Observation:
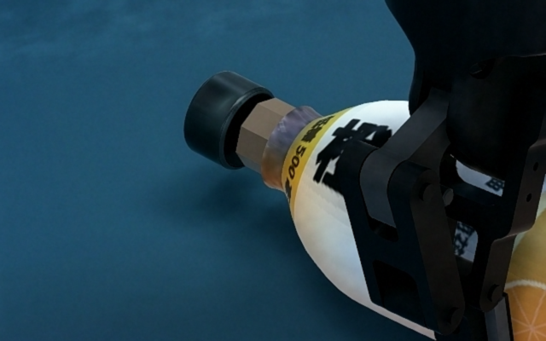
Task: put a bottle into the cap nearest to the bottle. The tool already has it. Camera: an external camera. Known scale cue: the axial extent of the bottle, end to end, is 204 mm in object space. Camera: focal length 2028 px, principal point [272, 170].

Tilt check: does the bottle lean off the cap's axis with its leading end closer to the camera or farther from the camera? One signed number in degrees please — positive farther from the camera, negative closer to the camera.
0

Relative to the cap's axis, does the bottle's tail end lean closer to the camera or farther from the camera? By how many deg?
0 degrees
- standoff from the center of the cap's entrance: 4.7 mm
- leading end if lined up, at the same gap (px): [260, 135]
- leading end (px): [260, 131]
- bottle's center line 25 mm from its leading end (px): [319, 162]
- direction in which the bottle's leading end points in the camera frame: [-0.76, -0.40, 0.50]
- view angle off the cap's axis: 59 degrees
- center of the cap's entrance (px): [249, 130]
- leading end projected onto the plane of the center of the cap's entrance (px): [249, 126]

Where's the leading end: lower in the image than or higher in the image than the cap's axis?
higher

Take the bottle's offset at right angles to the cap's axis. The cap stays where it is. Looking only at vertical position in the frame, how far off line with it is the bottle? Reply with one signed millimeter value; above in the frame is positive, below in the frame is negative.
+1.2 mm

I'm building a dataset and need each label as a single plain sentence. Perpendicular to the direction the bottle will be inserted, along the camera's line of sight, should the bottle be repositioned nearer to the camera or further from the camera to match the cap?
It should be repositioned further from the camera.
